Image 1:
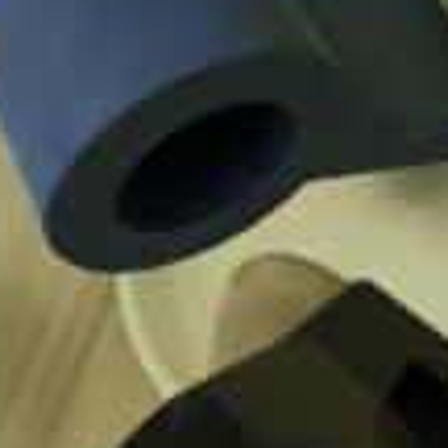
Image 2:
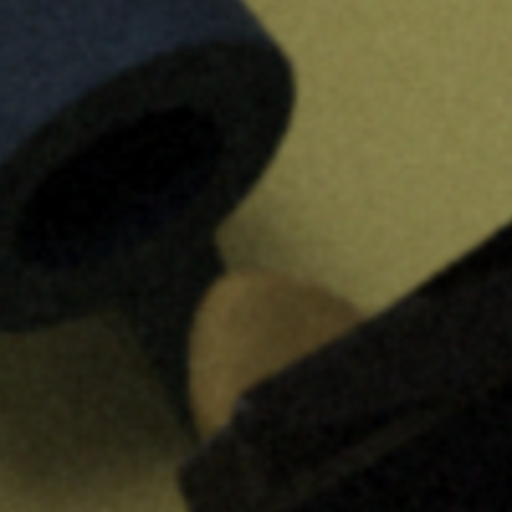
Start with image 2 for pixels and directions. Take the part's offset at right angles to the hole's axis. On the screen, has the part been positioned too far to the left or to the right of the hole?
It has been positioned too far to the right.
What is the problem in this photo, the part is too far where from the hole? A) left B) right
B
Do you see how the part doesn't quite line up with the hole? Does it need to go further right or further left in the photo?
It needs to go further left.
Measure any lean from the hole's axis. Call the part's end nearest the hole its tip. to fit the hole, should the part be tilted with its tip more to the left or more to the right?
left
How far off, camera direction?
3.4 mm too close to the camera.
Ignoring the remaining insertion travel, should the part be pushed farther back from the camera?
Yes.
